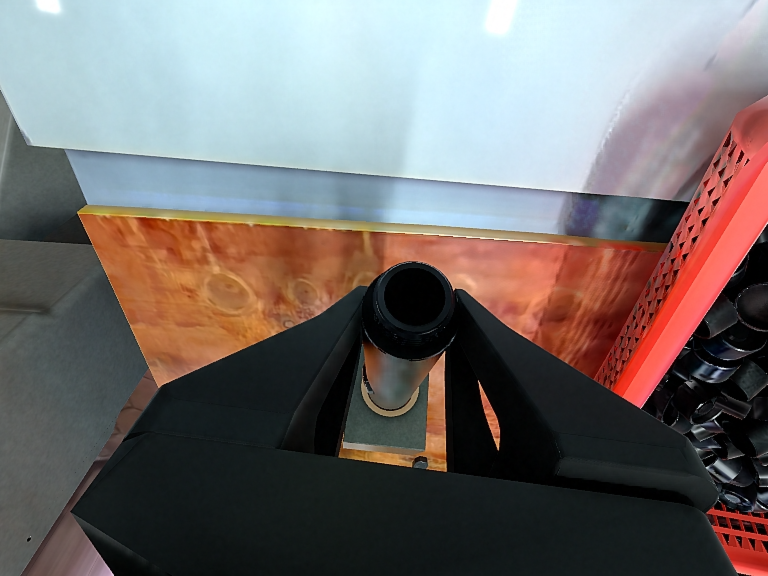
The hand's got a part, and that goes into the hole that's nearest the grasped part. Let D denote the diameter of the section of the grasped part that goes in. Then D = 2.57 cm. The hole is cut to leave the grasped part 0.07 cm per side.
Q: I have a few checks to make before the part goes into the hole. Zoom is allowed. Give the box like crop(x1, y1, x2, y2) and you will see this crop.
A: crop(340, 290, 470, 420)
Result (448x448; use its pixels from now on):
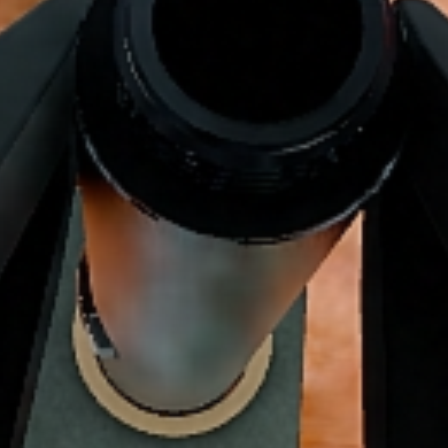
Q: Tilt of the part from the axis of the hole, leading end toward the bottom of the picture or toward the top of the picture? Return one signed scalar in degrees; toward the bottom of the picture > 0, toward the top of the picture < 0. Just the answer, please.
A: -4
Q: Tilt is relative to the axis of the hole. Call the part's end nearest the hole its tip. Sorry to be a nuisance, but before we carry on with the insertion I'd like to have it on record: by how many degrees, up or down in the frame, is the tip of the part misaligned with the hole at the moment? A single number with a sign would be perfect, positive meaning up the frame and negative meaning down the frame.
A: +4°
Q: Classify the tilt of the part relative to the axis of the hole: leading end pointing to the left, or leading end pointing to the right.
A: right
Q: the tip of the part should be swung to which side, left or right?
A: left
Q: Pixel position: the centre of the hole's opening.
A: [173, 332]
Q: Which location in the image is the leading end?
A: [173, 331]
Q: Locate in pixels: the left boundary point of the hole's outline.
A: [91, 331]
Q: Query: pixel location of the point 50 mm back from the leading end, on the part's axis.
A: [187, 279]
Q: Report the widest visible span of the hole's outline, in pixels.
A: 166 px
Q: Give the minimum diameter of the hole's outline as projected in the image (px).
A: 160 px
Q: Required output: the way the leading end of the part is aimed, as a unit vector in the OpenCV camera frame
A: [-0.02, 0.36, 0.93]
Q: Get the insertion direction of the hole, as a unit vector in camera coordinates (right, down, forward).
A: [-0.09, 0.41, 0.91]
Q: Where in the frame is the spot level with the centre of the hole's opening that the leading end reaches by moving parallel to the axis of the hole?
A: [172, 332]
